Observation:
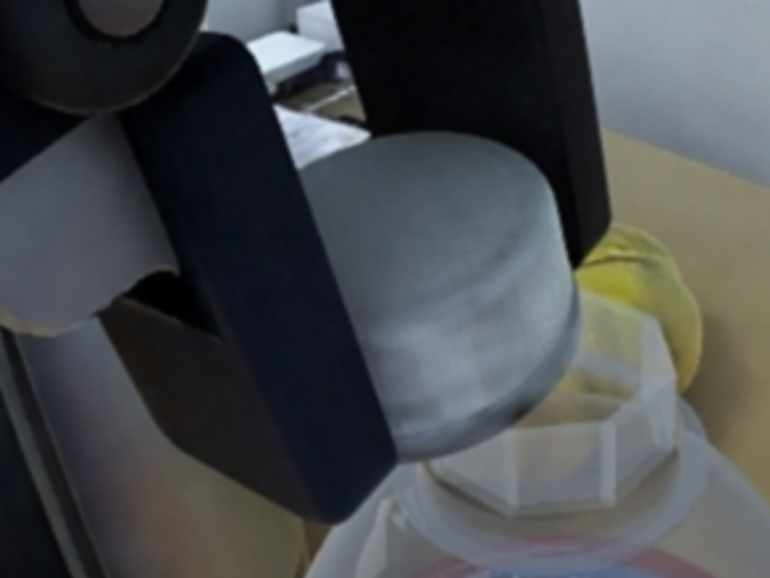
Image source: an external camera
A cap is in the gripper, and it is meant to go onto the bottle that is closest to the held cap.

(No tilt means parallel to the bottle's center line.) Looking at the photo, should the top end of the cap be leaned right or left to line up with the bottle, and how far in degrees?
Right, 6°
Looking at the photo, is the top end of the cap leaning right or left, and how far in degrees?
Left, 6°
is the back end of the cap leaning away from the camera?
no
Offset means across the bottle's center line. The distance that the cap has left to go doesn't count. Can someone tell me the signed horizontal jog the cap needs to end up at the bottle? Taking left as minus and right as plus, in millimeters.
+11 mm
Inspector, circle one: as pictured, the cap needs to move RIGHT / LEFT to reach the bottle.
Right
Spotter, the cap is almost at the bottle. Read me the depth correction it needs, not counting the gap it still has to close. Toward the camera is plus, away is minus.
-1 mm
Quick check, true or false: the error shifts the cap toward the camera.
True
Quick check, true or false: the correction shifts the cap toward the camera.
False
